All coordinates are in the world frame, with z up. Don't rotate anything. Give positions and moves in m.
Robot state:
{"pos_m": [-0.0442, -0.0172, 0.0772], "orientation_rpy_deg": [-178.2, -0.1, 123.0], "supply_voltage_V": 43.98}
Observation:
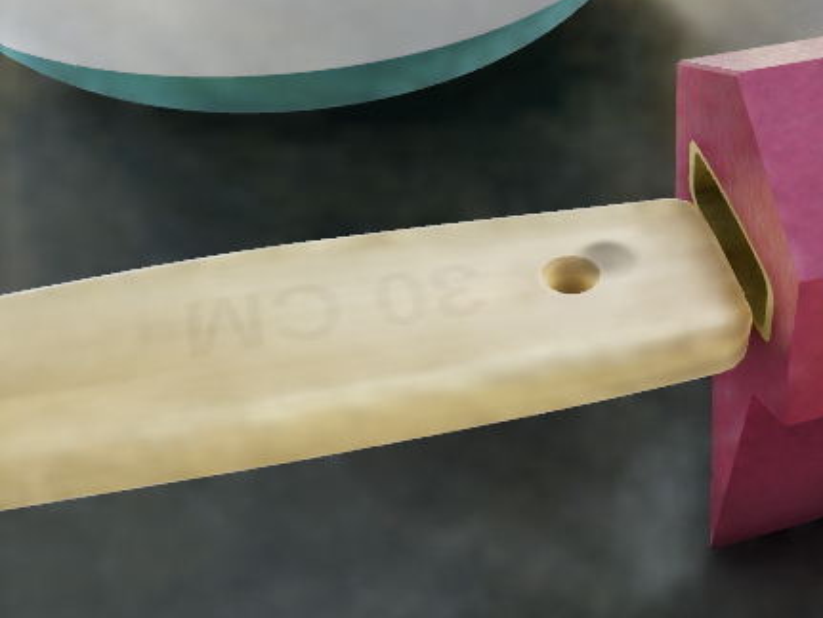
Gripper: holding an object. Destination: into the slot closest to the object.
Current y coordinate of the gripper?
-0.0172 m
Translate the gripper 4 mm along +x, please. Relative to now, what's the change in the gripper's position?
[0.0040, 0.0000, 0.0000]
